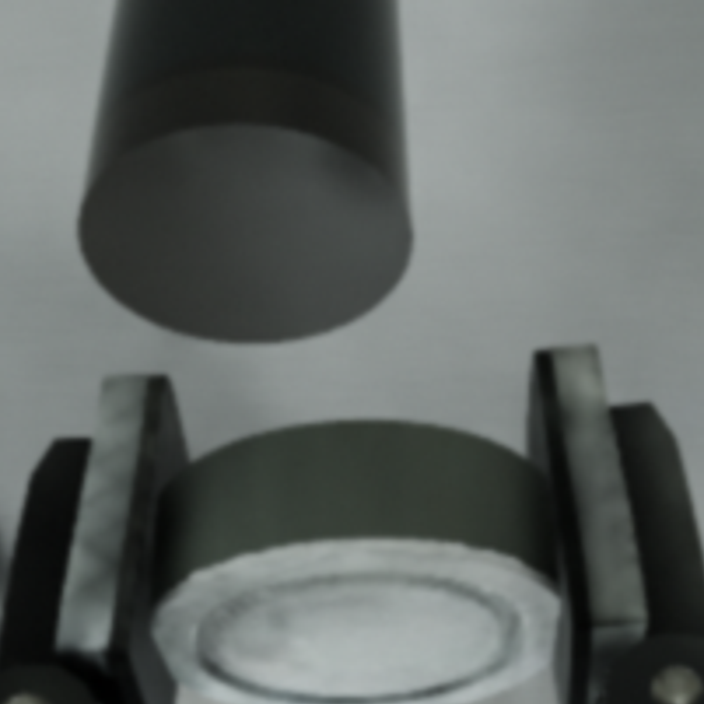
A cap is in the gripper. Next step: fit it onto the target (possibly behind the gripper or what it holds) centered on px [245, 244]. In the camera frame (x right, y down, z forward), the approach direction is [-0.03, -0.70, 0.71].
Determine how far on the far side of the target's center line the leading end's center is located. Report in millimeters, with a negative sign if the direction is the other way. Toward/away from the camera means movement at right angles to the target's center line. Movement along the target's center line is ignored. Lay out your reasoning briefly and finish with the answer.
Leading end at [354, 528], target at [245, 244]
Gap along the axis ≈ 40.3 mm
Pushed straight on, it lands at [348, 224]
Its miss has a component of 21.3 px nearer to the camera
Scale that way ≈ 5.54 px/mm
Offset = 21.3 / 5.54 = 3.8 mm
Final answer: -3.8
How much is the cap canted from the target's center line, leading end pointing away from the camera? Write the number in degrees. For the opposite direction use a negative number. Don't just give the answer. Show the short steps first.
If it were straight, the cap would be seen about 61° from end-on
It's seen about 62° from end-on
Its back end leans 62 - 61 = 1° further from the camera, so its leading end points nearer to the camera
Final answer: -1
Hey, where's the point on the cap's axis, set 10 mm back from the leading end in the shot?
[358, 618]
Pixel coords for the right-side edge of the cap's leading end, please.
[554, 523]
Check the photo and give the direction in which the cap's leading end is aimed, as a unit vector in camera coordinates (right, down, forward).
[-0.05, -0.71, 0.70]
